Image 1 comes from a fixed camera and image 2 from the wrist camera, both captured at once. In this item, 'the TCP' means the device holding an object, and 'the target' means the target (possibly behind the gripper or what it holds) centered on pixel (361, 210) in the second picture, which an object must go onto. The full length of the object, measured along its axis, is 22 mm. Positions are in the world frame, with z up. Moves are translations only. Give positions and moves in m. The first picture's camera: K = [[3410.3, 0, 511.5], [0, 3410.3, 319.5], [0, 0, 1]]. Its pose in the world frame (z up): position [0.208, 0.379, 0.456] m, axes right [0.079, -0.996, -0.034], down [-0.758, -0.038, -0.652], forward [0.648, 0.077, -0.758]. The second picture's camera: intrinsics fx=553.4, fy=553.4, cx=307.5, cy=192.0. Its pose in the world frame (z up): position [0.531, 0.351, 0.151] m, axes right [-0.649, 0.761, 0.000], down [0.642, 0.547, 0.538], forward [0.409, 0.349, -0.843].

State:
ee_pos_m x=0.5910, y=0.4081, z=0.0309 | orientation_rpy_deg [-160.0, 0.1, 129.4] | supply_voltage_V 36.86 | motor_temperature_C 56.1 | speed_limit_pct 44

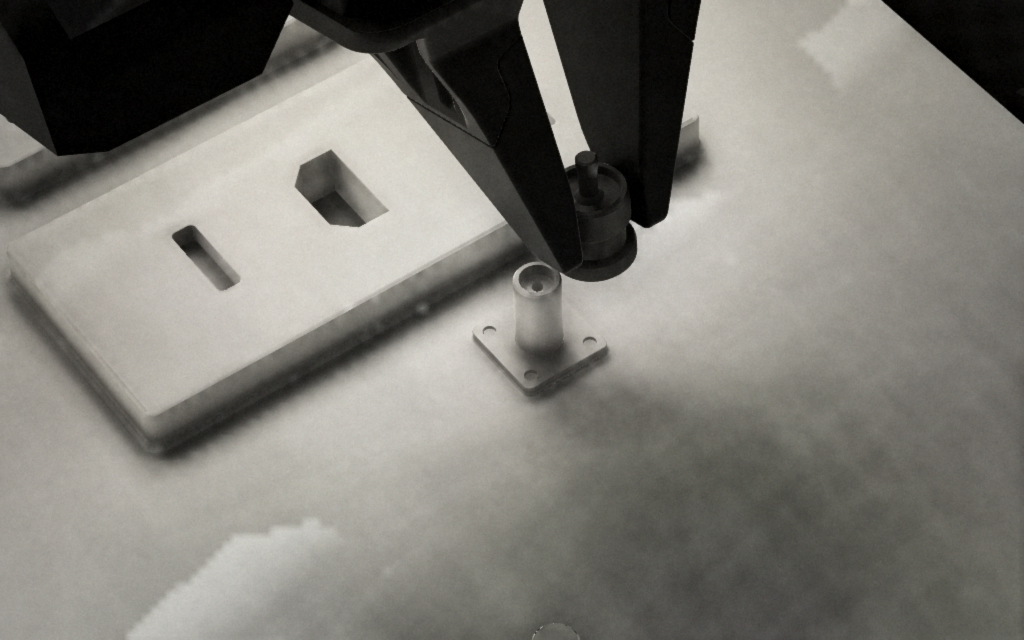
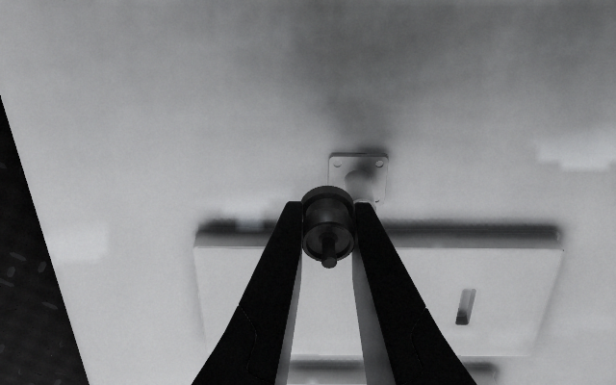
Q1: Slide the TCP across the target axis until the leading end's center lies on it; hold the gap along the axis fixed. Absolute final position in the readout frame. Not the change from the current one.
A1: x=0.5869, y=0.4175, z=0.0309
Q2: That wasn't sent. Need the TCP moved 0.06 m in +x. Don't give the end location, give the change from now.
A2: x=0.0600, y=0.0000, z=0.0000
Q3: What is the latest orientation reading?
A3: [-160.0, 0.1, 129.4]
